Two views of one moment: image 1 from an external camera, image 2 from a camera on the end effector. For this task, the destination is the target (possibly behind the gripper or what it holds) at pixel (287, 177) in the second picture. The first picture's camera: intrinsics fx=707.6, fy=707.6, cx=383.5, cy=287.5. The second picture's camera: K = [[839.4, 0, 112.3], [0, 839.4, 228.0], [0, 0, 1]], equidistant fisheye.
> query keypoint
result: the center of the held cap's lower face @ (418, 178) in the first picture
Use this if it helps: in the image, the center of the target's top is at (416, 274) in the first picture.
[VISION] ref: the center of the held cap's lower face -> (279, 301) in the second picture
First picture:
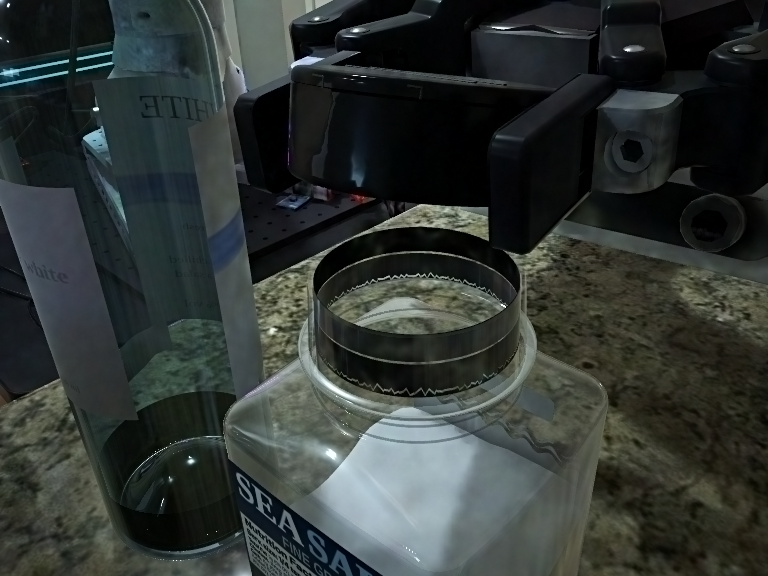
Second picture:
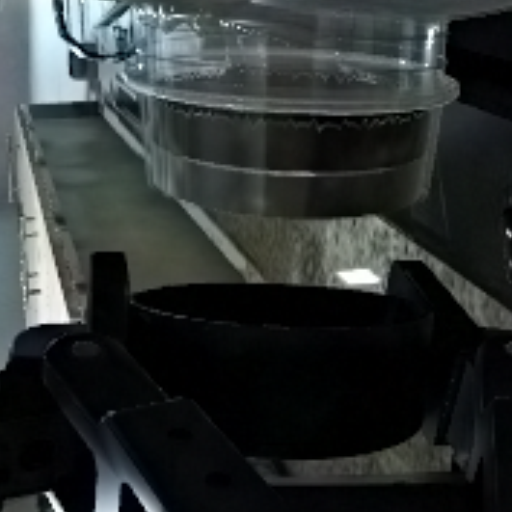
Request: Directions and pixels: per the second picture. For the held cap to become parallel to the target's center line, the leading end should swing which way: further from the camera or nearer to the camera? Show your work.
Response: Leading end at (279, 301)
20 mm back along its center line: (272, 411)
If it were straight, that would be at (272, 399)
The difference has a component of 14.5 px nearer to the camera
At about 2.75 px/mm, that's 14.5 / 2.75 = 5.3 mm
Its tail end leans asin(5.3 / 20) = 15° that way, so its leading end points further from the camera
=> Nearer

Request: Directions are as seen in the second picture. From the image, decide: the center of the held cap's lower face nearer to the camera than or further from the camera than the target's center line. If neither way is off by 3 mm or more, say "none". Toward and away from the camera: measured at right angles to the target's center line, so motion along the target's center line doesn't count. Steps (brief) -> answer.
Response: The second picture: leading end at (279, 301), target at (287, 177)
The first picture: leading end at (418, 178), target at (416, 274)
Let g be the gap along the axis, d the offset away from the second picture's camera, and s the offset to the right in the second picture
s ≈ -0.3 mm
In the second picture it looks 21.8 mm out along the axis: 0.97 g - 0.26 d = 21.8
In the first picture it looks 0.6 mm across the axis (right is positive): -0.37 d + 0.93 s = 0.6
Solving: g = 21.8 mm, d = -2.4 mm
=> none

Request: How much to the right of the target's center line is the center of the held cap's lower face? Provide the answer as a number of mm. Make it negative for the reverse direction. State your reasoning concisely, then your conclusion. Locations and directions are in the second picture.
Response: Leading end at (279, 301), target at (287, 177)
Gap along the axis ≈ 21.9 mm
Pushed straight on, it lands at (285, 181)
Its miss has a component of 1.8 px to the left
Scale that way ≈ 5.88 px/mm
Offset = 1.8 / 5.88 = 0.3 mm
=> -0.3

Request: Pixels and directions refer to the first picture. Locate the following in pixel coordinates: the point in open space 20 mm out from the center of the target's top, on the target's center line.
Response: (415, 191)

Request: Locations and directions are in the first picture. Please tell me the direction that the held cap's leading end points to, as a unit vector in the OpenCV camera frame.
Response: [-0.09, 0.94, 0.32]

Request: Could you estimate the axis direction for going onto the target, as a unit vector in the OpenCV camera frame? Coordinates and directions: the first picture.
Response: [0.03, 0.85, 0.53]

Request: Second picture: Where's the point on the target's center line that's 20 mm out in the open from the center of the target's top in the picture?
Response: (281, 286)

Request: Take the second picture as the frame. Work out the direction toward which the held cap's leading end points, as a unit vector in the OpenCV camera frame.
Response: [0.03, -1.00, -0.06]

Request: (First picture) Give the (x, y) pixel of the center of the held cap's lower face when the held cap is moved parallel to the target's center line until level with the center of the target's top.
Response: (418, 268)

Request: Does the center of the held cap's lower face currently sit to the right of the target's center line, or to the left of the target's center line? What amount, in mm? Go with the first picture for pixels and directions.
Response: Right, 0.6 mm

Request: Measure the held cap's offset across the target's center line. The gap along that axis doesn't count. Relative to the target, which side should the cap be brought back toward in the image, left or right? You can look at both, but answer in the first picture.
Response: Left
